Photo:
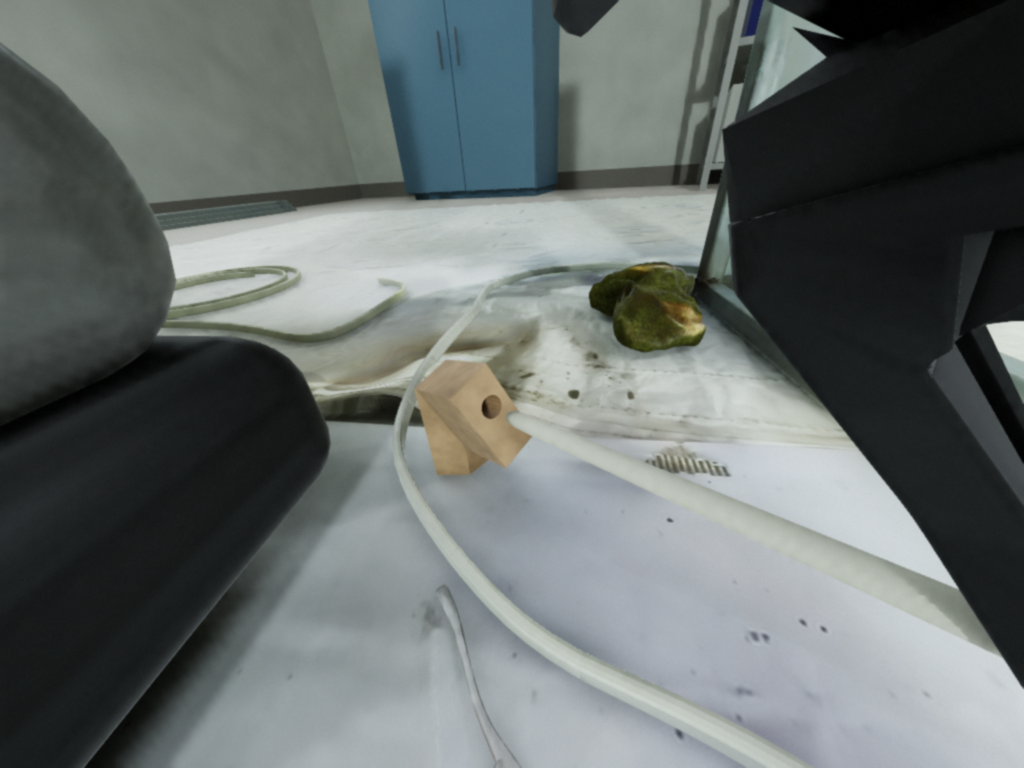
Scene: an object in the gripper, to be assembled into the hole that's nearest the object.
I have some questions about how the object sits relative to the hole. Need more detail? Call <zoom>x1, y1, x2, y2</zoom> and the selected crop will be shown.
<zoom>470, 370, 570, 470</zoom>
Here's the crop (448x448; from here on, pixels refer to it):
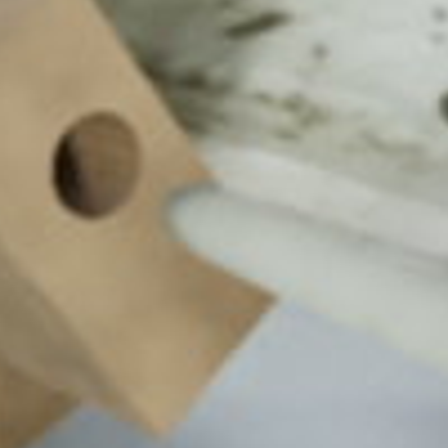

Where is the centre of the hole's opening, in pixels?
(97, 165)

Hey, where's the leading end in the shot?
(174, 205)

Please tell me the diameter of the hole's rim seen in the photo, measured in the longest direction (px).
110 px

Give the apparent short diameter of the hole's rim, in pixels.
87 px

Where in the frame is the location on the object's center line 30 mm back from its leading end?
(389, 299)

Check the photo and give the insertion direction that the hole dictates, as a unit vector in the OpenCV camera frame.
[-0.61, -0.10, 0.79]

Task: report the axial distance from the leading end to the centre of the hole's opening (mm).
0.9 mm

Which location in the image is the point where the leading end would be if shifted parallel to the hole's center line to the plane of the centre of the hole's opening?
(168, 204)

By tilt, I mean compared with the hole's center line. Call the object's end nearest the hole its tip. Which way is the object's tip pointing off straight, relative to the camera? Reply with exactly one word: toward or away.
toward

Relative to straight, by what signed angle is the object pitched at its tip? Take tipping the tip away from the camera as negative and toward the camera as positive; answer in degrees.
+2°

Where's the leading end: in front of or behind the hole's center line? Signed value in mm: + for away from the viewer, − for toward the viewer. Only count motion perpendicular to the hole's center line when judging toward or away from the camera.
9.7

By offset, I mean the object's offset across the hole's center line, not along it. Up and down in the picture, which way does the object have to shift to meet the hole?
Up

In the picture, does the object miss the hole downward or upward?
It misses downward in the picture.

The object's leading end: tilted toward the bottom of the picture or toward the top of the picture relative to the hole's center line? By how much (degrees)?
Up, 5°

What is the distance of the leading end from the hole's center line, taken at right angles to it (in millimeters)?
9.9 mm
